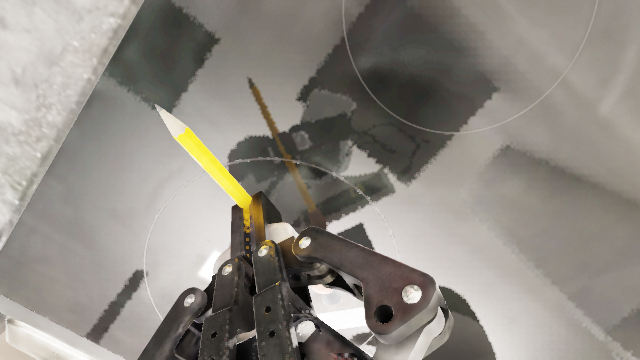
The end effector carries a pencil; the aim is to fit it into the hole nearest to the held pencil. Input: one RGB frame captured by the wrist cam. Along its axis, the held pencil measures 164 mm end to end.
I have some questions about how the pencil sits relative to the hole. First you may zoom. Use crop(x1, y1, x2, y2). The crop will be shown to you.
crop(270, 260, 370, 360)
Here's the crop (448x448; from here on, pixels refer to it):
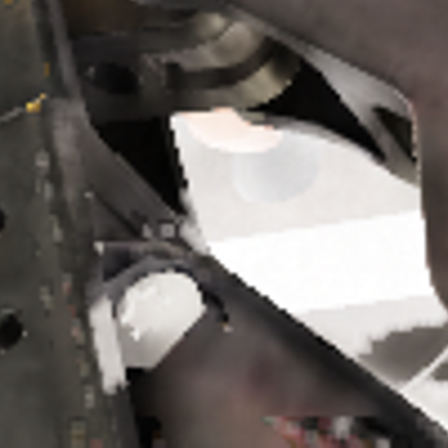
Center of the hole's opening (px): (275, 161)
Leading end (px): (257, 137)
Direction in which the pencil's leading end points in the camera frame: [0.43, 0.64, 0.64]
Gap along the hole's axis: 5.0 mm
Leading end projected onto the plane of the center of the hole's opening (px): (269, 147)

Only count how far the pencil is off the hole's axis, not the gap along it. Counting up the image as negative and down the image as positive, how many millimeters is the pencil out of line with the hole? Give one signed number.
-2.3 mm

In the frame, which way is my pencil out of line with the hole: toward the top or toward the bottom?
top
